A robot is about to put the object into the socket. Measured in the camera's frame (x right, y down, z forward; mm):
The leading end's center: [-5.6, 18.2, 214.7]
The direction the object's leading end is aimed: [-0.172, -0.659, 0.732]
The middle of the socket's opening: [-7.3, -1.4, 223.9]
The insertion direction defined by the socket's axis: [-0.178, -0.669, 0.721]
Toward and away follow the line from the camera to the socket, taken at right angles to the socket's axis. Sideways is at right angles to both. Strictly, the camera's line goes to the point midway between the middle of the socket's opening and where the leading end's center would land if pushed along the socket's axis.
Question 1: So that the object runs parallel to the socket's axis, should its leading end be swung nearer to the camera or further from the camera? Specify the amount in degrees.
1° nearer
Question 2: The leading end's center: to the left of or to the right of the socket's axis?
Left
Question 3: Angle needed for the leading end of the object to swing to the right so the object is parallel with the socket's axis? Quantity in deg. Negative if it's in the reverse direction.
0
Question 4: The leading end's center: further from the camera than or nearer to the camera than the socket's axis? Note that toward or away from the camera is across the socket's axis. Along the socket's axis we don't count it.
Further
